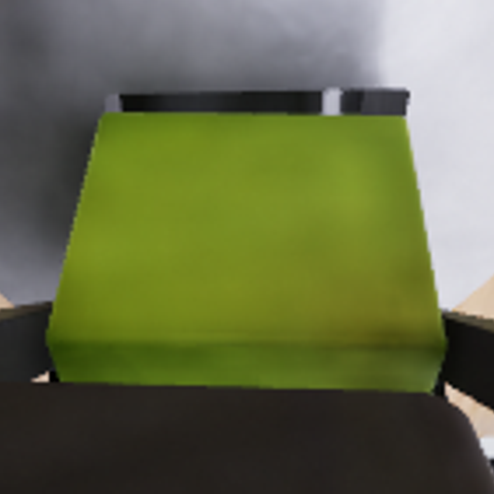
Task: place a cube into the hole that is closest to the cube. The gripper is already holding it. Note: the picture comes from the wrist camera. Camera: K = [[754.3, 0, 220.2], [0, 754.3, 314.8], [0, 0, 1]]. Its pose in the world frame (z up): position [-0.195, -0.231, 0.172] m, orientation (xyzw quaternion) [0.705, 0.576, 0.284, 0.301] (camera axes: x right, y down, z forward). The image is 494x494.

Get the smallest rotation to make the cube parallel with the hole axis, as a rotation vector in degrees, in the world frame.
[-6, -1, 0]
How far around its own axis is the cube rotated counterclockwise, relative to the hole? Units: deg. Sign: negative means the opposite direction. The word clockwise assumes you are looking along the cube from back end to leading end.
1.9
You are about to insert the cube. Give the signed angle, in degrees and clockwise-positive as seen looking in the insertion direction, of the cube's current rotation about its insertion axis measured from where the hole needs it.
-1.9°
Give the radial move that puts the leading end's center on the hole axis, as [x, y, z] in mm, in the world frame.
[-0.2, 0.6, 0.0]
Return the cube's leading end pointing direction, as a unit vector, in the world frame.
[-0.02, 0.11, -0.99]
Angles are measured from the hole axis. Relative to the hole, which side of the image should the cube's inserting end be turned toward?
Left
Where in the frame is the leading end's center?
(251, 222)
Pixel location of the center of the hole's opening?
(252, 209)
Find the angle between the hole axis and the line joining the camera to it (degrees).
41.2
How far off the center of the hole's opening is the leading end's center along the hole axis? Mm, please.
3.7 mm
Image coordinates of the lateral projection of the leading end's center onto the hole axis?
(253, 221)
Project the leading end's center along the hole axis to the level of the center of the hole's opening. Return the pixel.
(249, 210)
